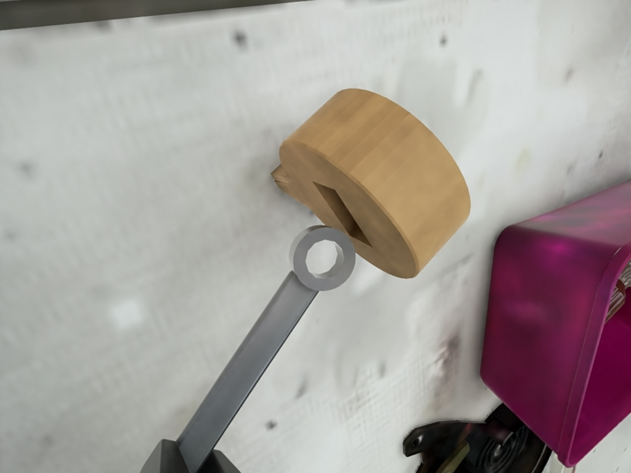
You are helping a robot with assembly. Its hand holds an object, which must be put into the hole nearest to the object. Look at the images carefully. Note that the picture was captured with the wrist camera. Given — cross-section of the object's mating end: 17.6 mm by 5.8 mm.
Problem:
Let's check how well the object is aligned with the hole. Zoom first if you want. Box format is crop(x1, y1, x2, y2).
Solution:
crop(130, 110, 450, 430)
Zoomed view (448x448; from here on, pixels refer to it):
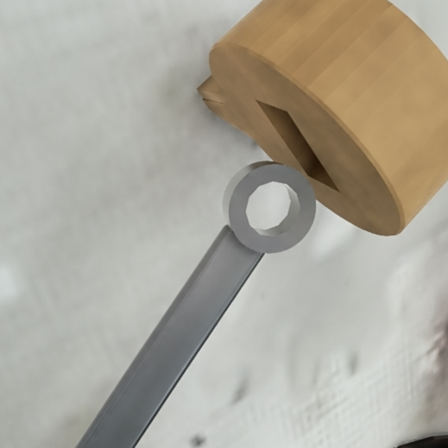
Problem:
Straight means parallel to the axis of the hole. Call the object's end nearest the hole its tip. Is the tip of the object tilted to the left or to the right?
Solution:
The tip is tilted to the left.
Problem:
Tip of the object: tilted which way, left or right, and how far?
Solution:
11° to the left
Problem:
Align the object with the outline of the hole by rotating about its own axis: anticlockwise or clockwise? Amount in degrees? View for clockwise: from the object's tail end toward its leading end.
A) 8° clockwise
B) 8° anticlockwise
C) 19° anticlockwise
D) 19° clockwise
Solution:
D
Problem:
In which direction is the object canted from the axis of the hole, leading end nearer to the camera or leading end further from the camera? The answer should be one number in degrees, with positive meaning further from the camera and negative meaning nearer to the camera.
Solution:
-9
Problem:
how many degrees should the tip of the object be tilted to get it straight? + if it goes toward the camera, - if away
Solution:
-9°
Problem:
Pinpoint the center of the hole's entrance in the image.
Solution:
(298, 146)
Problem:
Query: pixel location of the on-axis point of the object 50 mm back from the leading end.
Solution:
(153, 383)
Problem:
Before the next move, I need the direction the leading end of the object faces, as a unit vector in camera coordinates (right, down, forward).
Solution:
[0.55, -0.84, 0.03]
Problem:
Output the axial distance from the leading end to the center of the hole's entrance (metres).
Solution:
0.0041 m
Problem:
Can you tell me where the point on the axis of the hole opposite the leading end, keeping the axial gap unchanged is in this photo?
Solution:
(284, 160)
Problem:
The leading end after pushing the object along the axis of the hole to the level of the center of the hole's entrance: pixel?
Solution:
(307, 155)
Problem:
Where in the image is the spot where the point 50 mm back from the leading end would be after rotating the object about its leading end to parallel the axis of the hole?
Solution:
(105, 360)
